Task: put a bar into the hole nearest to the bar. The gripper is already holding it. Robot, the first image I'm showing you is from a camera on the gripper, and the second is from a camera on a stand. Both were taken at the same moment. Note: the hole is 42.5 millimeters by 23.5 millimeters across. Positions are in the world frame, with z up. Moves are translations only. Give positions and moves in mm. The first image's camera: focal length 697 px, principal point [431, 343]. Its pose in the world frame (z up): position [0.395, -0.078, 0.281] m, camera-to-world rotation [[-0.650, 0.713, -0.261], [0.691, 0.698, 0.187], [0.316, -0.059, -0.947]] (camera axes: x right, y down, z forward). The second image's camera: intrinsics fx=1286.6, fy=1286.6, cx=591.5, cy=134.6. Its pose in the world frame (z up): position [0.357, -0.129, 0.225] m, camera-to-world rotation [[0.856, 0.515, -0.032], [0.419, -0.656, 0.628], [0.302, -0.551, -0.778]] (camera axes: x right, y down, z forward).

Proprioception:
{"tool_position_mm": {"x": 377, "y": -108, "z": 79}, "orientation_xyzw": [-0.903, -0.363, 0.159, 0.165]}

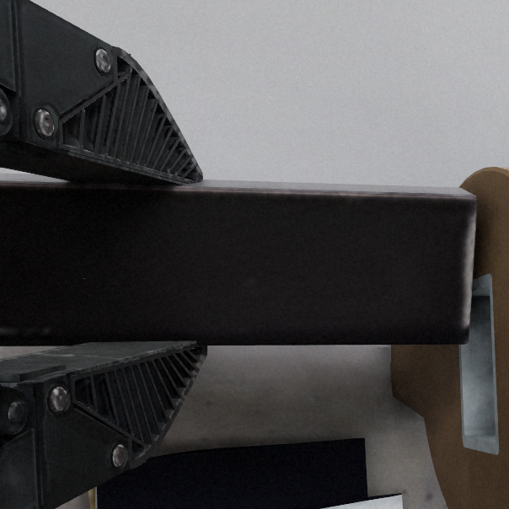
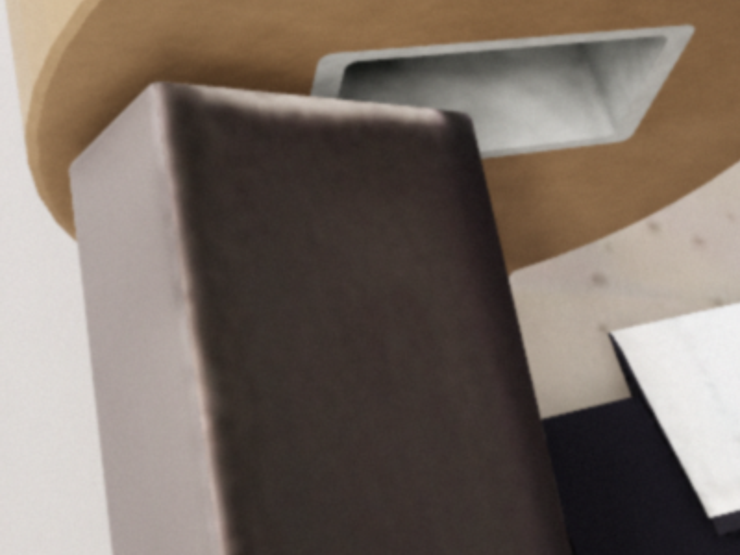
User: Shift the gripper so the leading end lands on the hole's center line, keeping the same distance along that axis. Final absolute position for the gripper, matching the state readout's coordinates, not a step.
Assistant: {"x": 397, "y": -88, "z": 76}
